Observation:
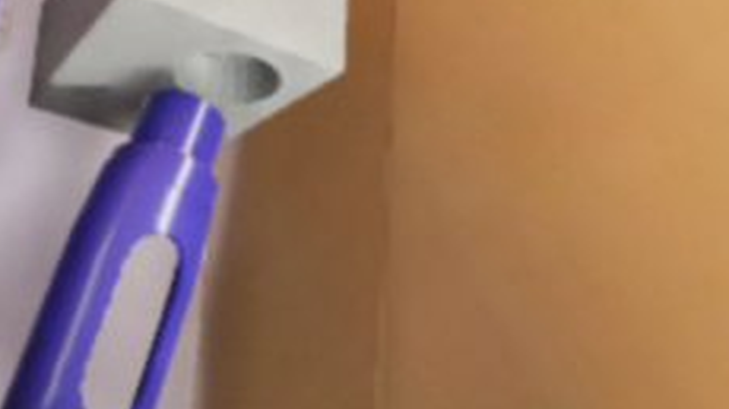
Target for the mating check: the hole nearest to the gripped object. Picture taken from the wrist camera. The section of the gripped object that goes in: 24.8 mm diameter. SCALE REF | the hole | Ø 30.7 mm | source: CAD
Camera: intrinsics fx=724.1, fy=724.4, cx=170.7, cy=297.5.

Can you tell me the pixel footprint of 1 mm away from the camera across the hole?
1.7

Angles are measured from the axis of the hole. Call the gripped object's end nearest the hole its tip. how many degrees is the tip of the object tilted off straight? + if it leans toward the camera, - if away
-3.9°

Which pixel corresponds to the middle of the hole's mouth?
[227, 80]

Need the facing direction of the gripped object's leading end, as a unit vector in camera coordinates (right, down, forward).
[0.32, -0.92, 0.25]

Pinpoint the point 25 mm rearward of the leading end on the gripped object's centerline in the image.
[157, 189]

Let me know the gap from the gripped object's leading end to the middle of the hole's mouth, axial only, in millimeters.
10.8

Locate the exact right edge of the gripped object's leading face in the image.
[226, 124]

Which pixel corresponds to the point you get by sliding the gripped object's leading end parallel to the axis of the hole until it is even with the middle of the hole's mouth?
[189, 78]

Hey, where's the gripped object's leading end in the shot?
[186, 112]

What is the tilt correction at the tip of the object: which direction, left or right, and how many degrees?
Left, 13.7°

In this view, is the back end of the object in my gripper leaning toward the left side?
Yes

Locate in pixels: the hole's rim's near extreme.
[231, 52]

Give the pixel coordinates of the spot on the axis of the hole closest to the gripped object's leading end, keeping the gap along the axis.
[224, 115]
